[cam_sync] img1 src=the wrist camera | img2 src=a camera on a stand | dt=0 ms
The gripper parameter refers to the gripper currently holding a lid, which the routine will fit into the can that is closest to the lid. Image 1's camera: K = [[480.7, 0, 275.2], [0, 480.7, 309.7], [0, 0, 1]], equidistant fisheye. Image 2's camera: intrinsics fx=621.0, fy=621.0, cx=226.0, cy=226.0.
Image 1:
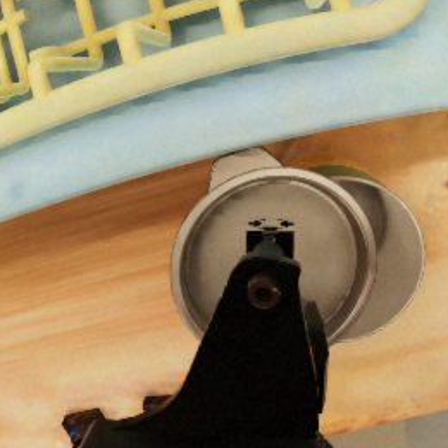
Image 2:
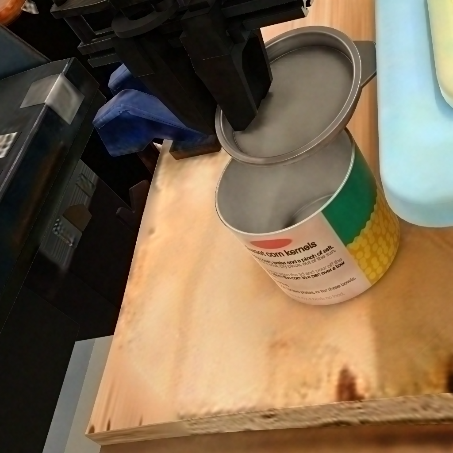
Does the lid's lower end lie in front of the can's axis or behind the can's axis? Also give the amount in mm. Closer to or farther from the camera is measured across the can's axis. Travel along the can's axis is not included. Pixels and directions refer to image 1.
10.2 mm in front

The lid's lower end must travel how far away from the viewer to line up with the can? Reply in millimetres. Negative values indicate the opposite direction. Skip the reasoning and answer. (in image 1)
10.2
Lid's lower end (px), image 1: (272, 264)
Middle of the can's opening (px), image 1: (339, 265)
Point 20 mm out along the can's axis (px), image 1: (349, 288)
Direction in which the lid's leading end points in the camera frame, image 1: [-0.20, -0.41, 0.89]
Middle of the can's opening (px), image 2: (280, 171)
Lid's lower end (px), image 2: (293, 105)
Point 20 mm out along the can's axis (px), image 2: (256, 137)
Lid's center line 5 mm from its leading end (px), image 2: (287, 98)
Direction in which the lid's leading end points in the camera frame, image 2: [0.53, 0.41, 0.74]
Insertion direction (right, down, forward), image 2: [0.50, 0.57, 0.66]
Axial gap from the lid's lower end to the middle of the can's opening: 11.8 mm
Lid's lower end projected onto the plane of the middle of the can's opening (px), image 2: (306, 126)
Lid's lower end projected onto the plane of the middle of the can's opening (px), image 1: (271, 252)

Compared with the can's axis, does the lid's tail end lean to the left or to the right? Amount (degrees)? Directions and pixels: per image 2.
5.6° left

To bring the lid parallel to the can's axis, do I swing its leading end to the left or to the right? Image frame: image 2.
Left
